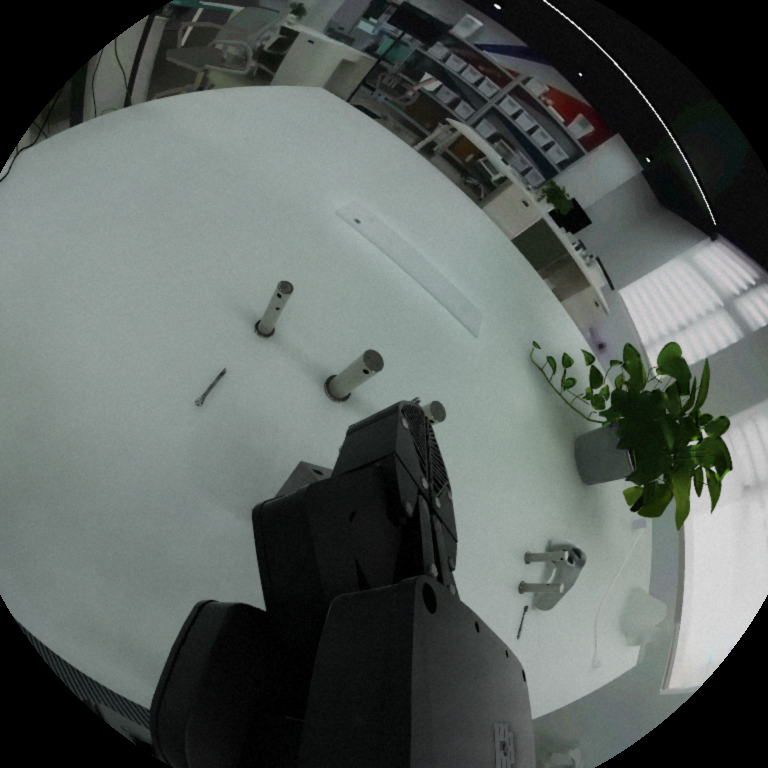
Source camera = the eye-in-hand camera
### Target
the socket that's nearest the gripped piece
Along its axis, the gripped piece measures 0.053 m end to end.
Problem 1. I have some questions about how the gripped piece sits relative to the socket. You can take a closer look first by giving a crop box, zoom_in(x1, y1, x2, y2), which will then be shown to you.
zoom_in(280, 420, 380, 520)
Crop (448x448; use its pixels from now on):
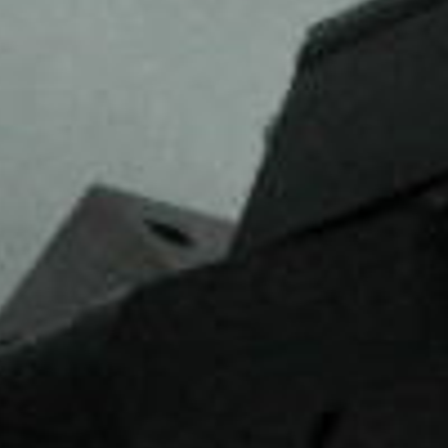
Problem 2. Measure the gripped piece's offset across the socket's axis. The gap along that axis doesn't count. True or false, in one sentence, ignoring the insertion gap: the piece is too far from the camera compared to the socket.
False, it is not too far from the camera.
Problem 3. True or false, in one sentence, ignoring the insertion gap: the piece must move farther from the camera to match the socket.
True, it must move farther from the camera.
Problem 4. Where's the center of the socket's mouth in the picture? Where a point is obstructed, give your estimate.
(170, 233)
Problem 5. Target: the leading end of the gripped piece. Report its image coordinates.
(266, 149)
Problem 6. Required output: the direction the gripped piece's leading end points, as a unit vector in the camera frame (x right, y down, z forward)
[-0.83, 0.55, -0.07]
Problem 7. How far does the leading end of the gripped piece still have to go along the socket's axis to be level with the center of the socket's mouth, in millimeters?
17.5 mm
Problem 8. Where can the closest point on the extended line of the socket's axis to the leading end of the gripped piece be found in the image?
(248, 127)
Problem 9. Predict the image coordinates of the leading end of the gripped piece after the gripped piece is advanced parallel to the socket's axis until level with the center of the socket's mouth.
(185, 258)
